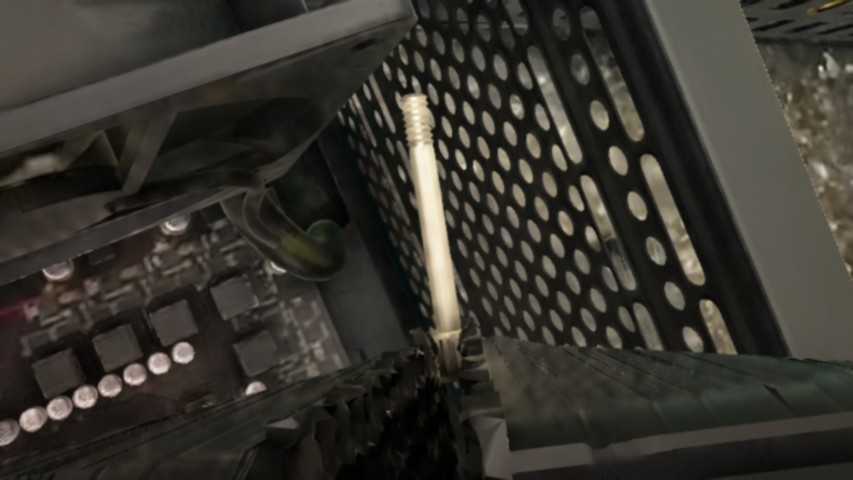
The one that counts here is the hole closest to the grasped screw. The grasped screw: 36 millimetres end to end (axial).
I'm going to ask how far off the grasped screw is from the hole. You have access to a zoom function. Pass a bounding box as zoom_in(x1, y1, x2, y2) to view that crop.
zoom_in(220, 0, 640, 420)
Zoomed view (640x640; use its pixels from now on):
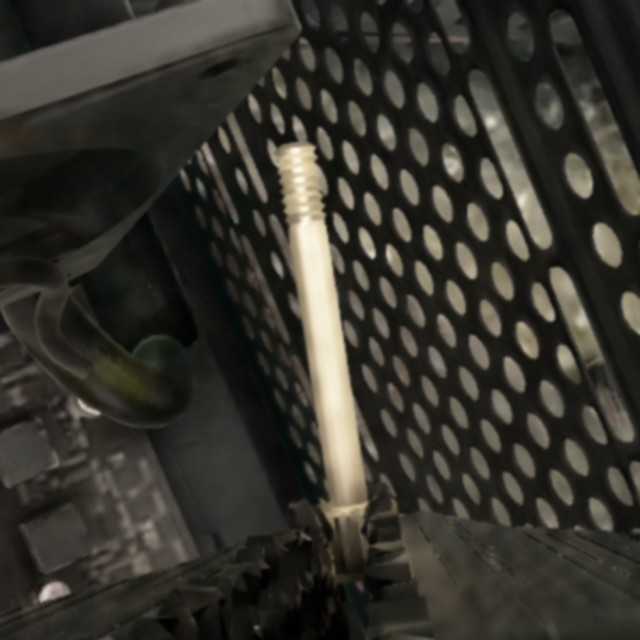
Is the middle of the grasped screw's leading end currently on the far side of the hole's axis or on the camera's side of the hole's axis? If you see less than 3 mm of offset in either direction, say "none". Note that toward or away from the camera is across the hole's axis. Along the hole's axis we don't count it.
none
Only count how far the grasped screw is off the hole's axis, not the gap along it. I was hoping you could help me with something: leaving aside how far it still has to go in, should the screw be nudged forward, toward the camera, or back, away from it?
back
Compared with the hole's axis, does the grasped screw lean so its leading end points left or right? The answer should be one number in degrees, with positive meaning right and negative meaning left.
+14
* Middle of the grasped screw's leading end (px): (294, 144)
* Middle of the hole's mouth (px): (219, 68)
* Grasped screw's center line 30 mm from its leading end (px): (349, 503)
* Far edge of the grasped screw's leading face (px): (294, 147)
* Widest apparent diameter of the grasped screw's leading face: 42 px
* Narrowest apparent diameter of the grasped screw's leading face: 6 px
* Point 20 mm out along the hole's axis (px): (314, 289)
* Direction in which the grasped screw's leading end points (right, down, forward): [-0.15, -0.99, -0.03]
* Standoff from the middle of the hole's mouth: 8.4 mm
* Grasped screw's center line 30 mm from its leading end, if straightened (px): (436, 478)
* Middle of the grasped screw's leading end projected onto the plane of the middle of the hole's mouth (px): (253, 49)
